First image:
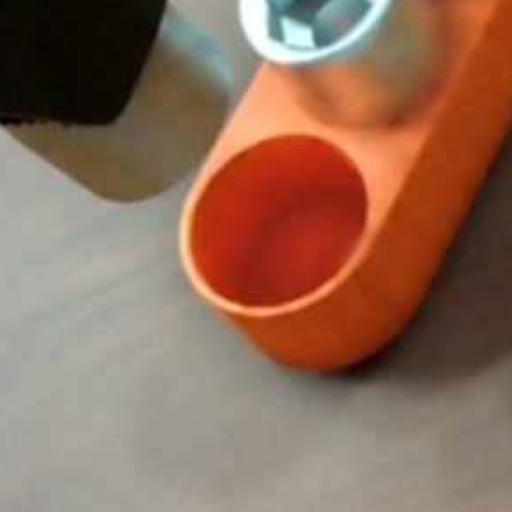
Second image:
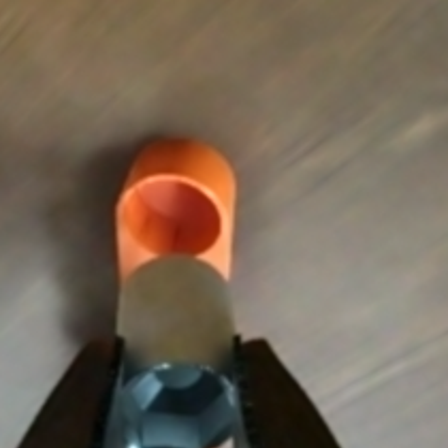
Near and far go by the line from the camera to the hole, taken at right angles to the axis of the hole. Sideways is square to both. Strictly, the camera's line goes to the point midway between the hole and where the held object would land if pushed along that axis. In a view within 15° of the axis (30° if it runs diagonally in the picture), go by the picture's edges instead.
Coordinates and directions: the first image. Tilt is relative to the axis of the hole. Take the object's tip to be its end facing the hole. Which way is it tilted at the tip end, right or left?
right
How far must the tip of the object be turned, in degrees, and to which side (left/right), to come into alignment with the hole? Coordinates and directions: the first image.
9 degrees, left
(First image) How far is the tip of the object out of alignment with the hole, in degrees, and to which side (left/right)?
9 degrees, right
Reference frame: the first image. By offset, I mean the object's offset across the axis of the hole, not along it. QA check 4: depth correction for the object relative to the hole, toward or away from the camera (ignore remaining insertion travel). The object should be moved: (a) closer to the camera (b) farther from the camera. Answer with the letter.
a
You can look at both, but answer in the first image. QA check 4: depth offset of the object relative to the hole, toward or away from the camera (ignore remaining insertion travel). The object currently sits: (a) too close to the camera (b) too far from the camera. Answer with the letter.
b
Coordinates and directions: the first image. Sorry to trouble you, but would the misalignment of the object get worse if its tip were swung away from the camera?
No
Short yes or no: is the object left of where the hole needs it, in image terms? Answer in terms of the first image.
Yes
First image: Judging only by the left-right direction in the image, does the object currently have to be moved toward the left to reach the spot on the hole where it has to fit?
No
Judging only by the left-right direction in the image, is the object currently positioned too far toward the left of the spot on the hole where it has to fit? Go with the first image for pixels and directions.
Yes
